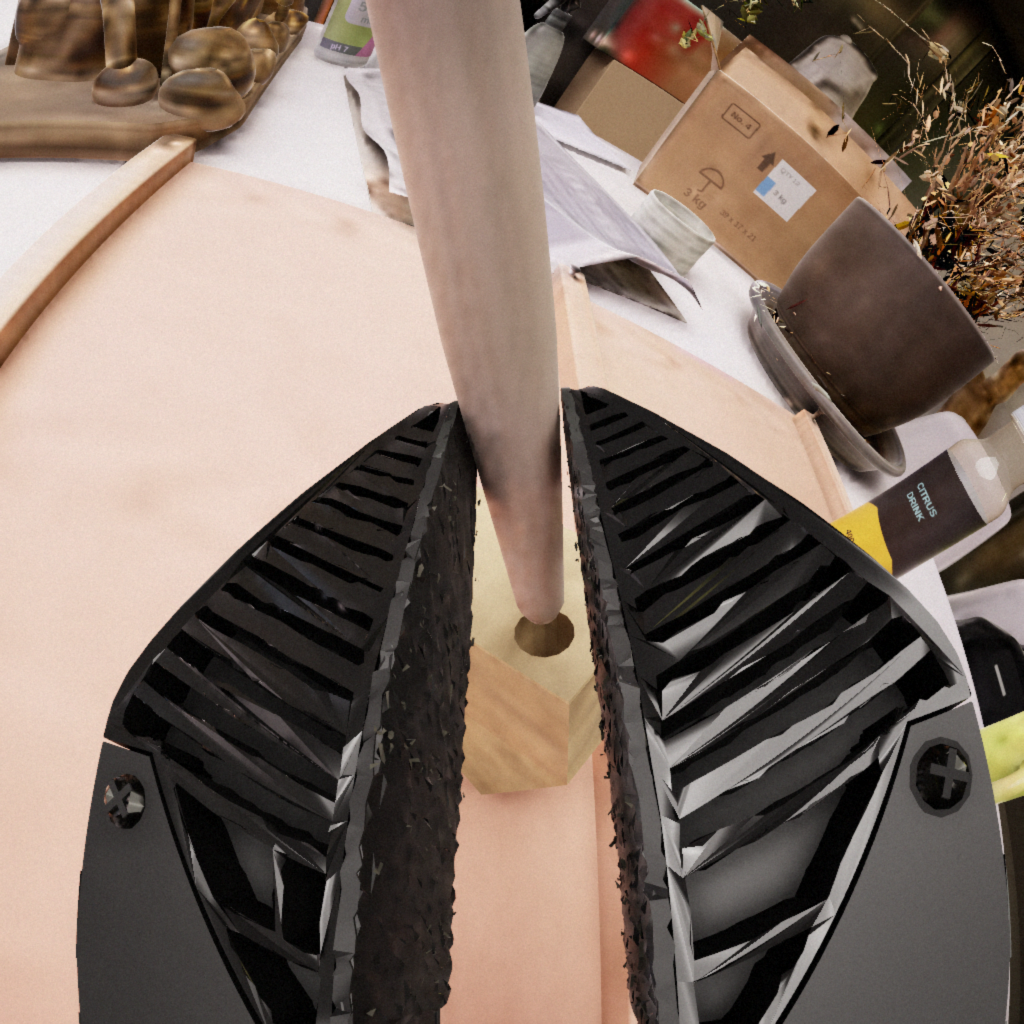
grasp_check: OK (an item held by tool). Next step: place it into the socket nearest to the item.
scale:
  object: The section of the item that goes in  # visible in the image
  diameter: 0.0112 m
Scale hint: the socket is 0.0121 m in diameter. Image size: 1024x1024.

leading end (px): (541, 610)
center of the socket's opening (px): (544, 632)
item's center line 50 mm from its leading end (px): (509, 394)
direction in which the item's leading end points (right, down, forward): [0.12, 0.65, 0.75]
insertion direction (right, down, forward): [0.08, 0.76, 0.65]

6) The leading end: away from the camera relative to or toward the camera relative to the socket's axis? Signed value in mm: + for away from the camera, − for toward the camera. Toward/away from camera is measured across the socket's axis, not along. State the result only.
0

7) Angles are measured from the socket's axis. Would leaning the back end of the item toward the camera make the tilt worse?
Yes

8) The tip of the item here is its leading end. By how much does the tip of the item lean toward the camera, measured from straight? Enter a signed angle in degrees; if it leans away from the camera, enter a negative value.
-9°

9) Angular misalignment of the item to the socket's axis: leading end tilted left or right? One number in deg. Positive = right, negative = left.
3

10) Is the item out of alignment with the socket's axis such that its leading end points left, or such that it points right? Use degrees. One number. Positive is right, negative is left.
3
